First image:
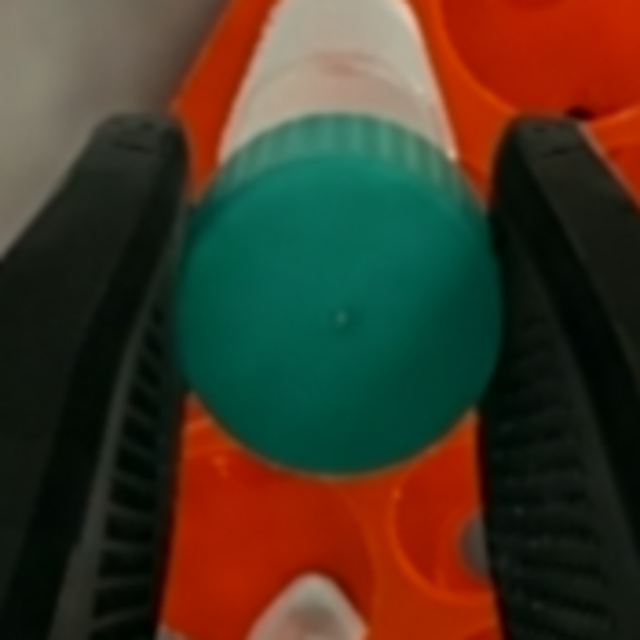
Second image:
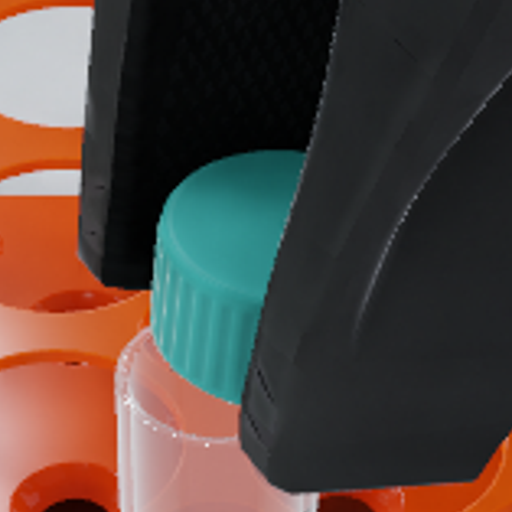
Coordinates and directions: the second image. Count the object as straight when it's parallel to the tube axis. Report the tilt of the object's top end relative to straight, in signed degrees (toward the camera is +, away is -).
-2.0°
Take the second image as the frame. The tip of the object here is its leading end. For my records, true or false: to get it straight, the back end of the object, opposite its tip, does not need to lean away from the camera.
True
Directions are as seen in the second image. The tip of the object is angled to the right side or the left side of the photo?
It is angled to the left side.
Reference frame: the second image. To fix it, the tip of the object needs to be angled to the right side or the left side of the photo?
It needs to be angled to the right side.
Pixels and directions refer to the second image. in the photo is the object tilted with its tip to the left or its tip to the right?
left
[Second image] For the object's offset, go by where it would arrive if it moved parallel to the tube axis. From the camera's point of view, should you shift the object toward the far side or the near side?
The near side
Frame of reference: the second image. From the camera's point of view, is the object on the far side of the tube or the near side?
The far side
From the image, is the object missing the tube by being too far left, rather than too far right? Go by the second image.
No
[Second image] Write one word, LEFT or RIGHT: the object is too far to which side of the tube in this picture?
RIGHT
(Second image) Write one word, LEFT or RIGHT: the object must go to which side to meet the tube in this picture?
LEFT
